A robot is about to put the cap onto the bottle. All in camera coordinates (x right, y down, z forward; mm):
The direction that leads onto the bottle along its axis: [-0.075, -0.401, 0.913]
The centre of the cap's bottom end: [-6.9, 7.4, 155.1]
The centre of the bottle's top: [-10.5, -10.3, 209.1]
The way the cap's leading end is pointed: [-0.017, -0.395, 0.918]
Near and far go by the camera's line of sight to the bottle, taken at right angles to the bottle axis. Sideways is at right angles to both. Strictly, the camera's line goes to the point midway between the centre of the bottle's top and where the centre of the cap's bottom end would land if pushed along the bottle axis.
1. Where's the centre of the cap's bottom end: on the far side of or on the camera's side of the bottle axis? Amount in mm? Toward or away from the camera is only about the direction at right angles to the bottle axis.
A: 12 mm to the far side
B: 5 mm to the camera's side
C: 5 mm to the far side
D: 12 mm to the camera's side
B
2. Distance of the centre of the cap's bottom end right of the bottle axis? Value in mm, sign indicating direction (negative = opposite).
0
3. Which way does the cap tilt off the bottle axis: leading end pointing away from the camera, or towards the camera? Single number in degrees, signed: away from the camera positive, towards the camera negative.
1
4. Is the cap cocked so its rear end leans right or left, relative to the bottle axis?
left
